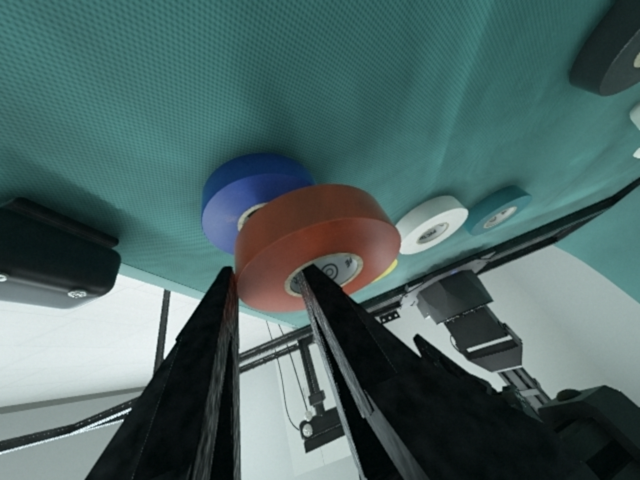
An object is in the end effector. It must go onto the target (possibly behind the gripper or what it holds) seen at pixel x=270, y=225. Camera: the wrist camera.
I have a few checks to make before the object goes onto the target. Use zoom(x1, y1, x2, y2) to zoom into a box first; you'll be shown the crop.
zoom(110, 10, 490, 390)
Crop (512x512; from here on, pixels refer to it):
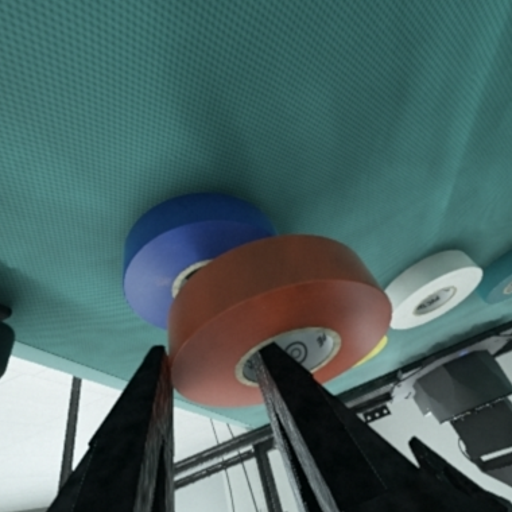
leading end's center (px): [274, 317]
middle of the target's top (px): [216, 290]
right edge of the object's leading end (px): [364, 291]
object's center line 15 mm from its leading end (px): [286, 350]
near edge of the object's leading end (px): [262, 237]
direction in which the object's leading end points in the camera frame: [-0.29, -0.76, 0.58]
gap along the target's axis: 29 mm
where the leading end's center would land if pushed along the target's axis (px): [255, 265]
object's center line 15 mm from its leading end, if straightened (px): [287, 351]

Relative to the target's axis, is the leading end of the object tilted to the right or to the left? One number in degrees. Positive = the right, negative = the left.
1.2

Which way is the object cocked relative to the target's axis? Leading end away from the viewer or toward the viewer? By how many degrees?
away, 2.6°

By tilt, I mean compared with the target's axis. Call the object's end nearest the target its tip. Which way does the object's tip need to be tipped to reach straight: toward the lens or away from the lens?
Toward the lens, by 2.6°.

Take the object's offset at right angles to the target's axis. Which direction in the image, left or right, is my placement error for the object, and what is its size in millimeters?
Right, 20 mm

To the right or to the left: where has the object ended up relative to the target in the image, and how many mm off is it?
To the right, 20 mm

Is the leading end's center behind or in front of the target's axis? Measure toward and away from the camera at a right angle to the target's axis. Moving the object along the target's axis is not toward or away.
in front

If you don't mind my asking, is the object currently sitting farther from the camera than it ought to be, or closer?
closer
